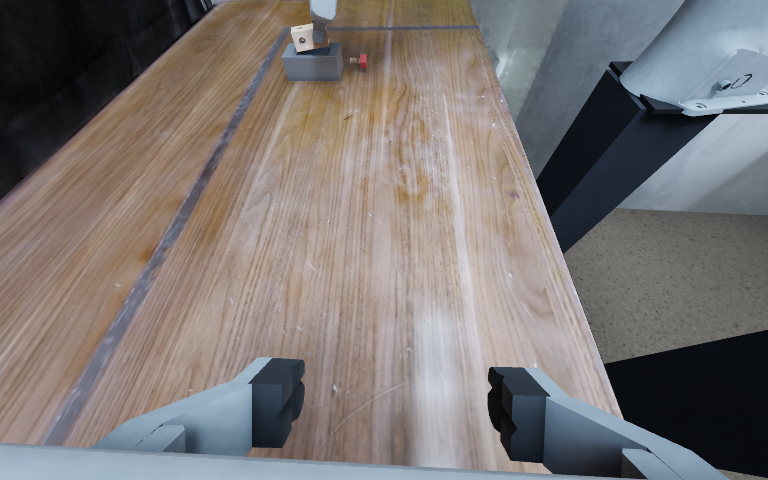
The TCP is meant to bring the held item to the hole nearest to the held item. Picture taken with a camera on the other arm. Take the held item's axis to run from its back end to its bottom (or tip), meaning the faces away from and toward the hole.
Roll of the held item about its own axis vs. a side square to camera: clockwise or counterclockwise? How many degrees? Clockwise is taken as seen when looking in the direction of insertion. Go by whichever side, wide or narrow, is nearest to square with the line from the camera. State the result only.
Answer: Clockwise, 4.6°
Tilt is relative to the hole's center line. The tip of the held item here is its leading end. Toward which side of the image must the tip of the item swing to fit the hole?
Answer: Left
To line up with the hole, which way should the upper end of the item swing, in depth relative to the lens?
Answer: Toward the lens
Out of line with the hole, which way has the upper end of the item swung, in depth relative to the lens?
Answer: Away from the lens
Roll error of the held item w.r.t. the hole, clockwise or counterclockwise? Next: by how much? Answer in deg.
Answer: Counterclockwise, 12.9°
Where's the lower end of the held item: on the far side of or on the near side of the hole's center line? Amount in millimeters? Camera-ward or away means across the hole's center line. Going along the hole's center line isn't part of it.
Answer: Hard to tell from this view: somewhere between 11.0 mm to the near side and 7.0 mm to the far side. A closer look or another angle would help.
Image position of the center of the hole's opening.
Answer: (313, 51)
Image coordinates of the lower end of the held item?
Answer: (313, 46)
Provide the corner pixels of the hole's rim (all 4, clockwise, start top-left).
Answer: (299, 47), (330, 47), (328, 54), (296, 54)
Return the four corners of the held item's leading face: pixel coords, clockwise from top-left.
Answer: (297, 46), (328, 40), (329, 46), (297, 52)
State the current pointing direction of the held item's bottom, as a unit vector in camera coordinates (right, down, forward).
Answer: [0.10, 0.58, 0.81]
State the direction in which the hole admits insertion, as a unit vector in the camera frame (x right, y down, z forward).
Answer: [0.02, 0.54, 0.84]
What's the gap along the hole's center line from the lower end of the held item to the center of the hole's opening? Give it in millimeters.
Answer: 8.2 mm
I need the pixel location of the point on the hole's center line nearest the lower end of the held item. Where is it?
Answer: (312, 46)
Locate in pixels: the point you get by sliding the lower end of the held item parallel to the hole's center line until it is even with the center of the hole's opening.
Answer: (314, 51)
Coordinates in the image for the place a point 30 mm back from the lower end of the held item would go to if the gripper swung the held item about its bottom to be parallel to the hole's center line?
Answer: (308, 26)
